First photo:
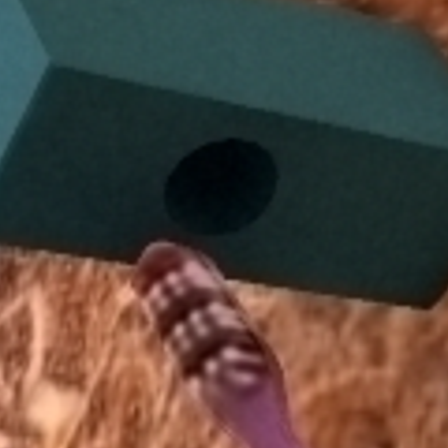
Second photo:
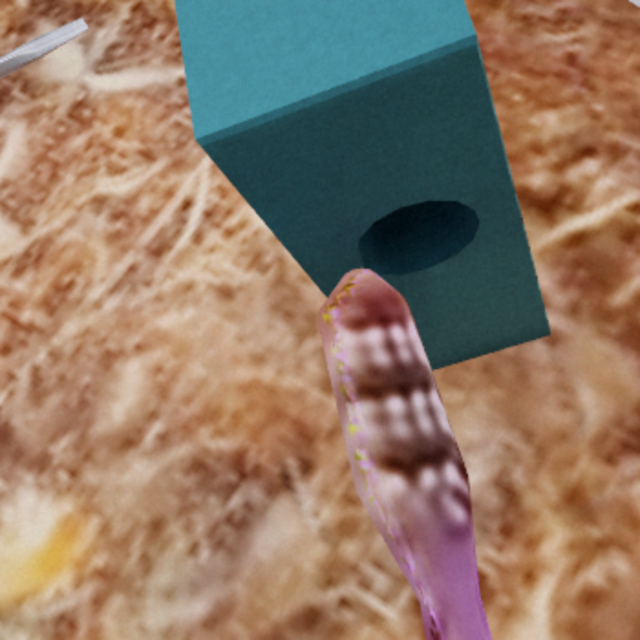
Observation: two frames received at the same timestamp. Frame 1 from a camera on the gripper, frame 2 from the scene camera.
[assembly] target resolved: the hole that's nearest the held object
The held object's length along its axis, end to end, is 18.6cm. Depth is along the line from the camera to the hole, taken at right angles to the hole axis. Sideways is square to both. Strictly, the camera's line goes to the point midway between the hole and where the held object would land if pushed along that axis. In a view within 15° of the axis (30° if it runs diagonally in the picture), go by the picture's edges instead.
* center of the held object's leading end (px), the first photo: (163, 257)
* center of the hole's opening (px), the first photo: (220, 189)
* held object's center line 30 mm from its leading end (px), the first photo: (243, 401)
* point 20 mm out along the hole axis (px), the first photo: (272, 277)
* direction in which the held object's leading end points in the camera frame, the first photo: [-0.33, -0.61, 0.72]
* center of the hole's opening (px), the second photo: (415, 240)
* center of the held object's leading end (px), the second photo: (355, 282)
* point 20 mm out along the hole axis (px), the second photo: (452, 371)
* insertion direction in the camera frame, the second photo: [-0.19, -0.86, 0.47]
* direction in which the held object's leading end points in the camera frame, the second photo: [-0.20, -0.86, 0.46]
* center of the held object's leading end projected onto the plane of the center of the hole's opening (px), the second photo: (343, 228)
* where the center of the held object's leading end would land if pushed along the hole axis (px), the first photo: (144, 221)

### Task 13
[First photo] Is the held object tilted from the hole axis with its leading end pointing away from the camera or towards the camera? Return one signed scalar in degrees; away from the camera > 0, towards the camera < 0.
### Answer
0

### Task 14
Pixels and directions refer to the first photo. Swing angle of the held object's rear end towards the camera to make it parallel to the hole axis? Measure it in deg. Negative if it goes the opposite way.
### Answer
0

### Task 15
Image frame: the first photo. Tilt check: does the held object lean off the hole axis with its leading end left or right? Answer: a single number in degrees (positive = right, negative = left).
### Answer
-1

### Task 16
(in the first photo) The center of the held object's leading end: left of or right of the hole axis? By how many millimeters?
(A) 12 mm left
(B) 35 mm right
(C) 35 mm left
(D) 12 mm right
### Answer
A

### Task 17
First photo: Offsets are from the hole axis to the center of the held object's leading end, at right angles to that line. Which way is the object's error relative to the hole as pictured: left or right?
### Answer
Left

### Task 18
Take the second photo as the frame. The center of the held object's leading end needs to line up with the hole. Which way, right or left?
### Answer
right

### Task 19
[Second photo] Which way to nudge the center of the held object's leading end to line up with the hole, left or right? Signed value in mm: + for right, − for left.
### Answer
9

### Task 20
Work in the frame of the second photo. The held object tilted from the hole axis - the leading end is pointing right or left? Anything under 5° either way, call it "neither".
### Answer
neither
